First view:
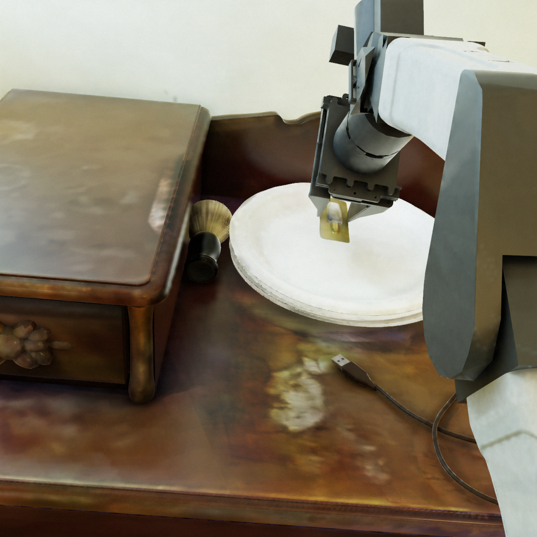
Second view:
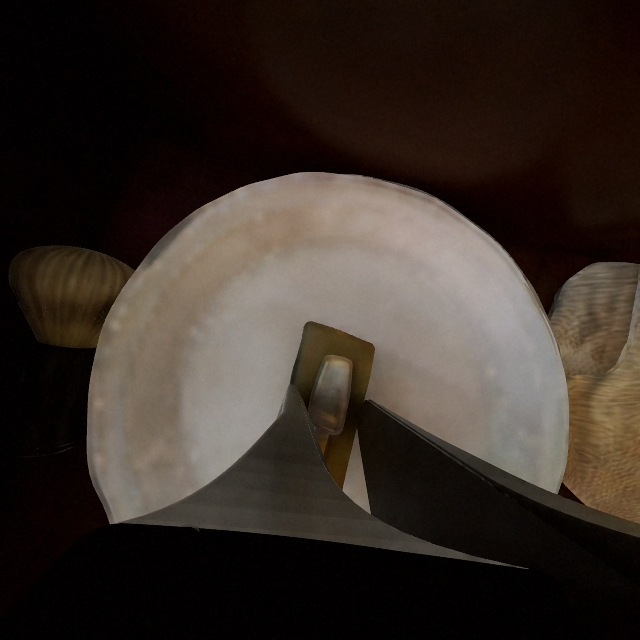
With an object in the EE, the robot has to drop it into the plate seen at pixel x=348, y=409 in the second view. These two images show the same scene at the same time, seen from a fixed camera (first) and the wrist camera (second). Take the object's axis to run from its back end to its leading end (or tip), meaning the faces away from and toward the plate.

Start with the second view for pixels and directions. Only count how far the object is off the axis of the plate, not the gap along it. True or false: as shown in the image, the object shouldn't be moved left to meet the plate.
True

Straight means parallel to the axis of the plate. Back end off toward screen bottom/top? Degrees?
Toward screen bottom, 9.6°

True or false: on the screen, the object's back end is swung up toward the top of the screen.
False

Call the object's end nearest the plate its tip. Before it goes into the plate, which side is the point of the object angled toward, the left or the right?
It's angled toward the left.

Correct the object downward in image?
Yes
